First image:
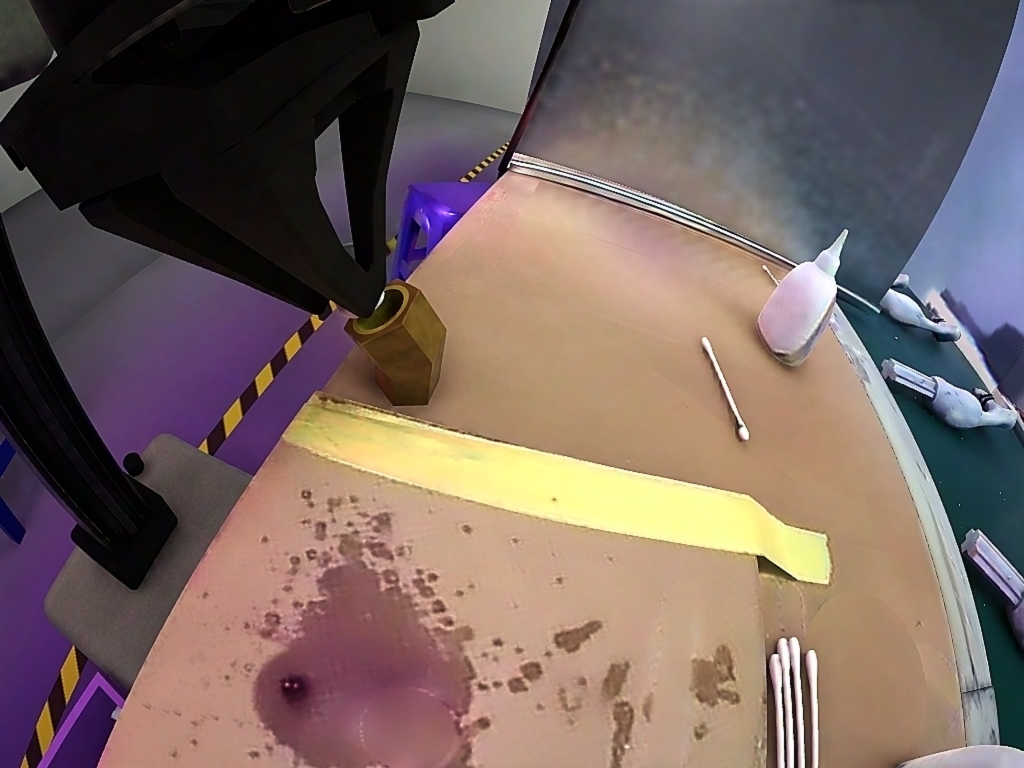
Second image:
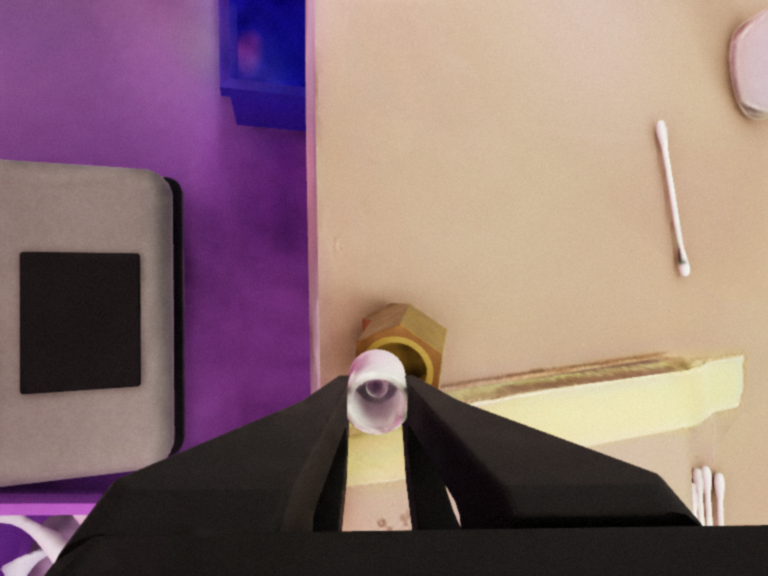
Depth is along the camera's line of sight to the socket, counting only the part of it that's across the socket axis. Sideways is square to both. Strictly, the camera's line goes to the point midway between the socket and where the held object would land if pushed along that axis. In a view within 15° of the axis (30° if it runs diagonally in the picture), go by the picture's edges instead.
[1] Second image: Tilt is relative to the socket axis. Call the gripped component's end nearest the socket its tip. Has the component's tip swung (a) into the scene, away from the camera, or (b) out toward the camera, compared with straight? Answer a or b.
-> a
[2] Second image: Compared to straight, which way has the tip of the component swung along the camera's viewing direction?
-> Away from the camera
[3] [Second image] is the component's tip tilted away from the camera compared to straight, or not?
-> yes
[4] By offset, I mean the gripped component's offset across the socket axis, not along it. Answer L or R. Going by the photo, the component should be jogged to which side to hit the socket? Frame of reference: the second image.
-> R
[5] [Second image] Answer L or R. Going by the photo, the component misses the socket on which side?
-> L
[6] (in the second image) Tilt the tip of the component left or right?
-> Right
